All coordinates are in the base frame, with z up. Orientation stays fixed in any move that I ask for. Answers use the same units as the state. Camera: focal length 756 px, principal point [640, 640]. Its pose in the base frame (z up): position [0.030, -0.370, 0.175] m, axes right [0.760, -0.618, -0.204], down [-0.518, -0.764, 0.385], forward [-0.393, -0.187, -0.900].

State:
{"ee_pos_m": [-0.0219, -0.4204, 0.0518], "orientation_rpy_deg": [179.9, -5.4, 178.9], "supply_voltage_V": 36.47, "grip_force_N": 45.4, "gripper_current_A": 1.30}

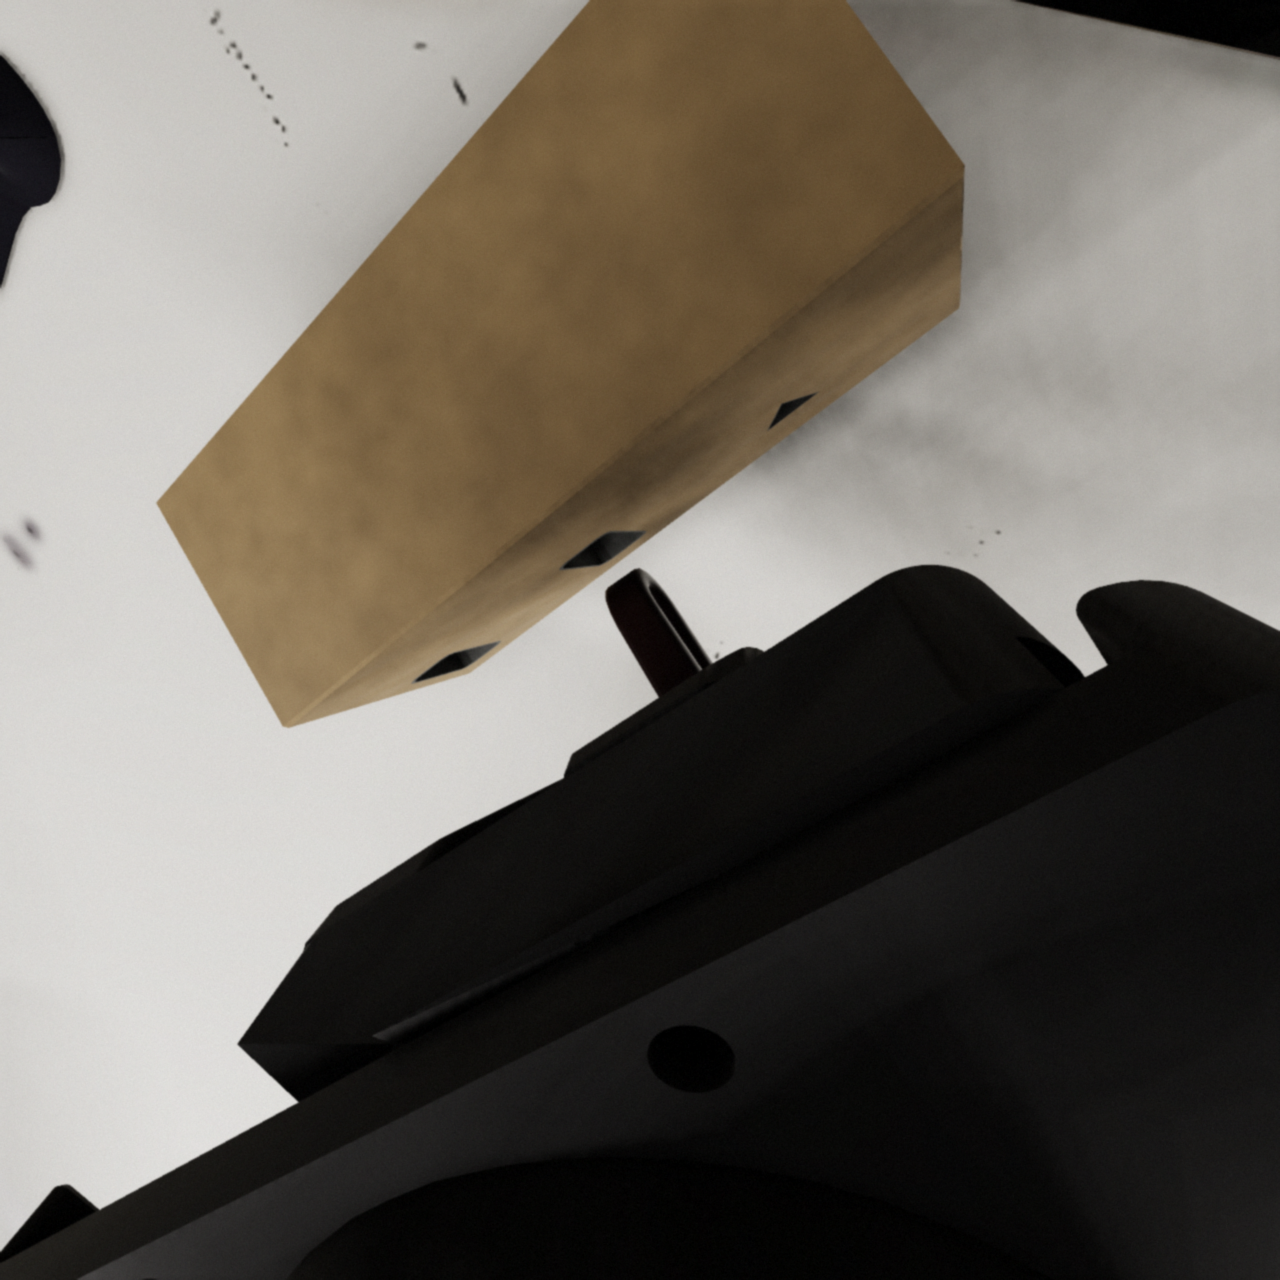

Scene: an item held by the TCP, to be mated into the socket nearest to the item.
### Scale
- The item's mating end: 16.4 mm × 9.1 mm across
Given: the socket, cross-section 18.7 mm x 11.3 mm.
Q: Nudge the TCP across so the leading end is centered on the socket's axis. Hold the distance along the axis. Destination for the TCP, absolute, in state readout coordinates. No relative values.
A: [-0.0228, -0.4209, 0.0501]
